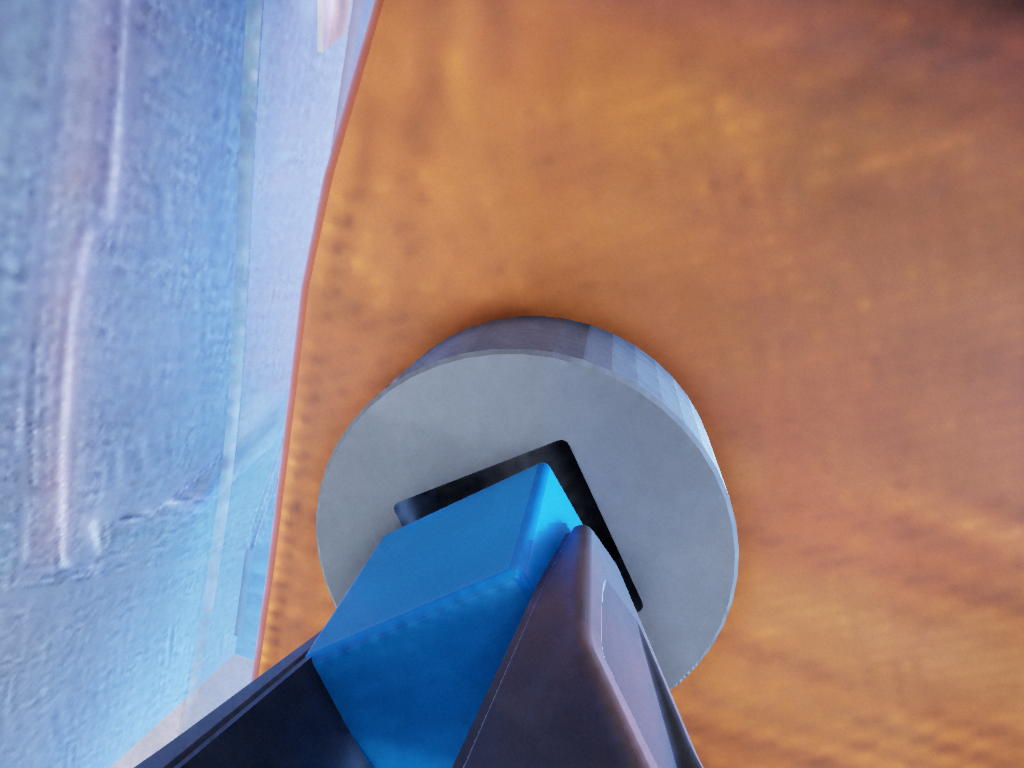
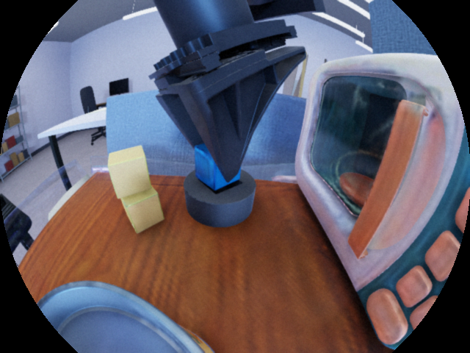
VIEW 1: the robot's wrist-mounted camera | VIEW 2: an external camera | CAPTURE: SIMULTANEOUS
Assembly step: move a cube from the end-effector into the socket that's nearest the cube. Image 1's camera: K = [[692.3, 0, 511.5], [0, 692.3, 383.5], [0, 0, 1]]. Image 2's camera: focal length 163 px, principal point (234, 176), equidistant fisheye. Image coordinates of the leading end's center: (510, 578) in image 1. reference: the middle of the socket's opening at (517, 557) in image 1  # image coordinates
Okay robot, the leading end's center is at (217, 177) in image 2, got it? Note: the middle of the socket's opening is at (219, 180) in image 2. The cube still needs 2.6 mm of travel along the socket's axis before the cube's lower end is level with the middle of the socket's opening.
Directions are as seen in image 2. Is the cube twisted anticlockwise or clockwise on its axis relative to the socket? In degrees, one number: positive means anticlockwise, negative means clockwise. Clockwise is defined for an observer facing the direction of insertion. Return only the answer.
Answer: 4
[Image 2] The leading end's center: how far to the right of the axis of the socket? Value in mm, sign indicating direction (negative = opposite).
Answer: -2.3
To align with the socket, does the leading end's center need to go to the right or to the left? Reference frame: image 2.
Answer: right
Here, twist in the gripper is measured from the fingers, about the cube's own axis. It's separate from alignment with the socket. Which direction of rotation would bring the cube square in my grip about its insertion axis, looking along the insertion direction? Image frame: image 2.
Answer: Clockwise
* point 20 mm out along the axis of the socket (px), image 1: (495, 639)
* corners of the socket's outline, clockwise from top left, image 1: (390, 505), (565, 437), (646, 610), (475, 663)
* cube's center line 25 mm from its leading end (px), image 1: (478, 696)
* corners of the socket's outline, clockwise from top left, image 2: (197, 178), (223, 169), (243, 182), (215, 194)
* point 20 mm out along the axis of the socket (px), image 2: (220, 160)
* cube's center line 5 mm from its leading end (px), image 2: (217, 173)
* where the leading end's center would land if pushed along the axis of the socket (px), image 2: (217, 180)
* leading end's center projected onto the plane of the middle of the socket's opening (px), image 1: (512, 569)
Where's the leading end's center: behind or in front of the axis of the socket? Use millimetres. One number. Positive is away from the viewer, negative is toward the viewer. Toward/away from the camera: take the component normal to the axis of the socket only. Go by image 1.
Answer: 2.3
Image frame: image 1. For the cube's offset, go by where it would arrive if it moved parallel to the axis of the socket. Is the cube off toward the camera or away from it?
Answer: away
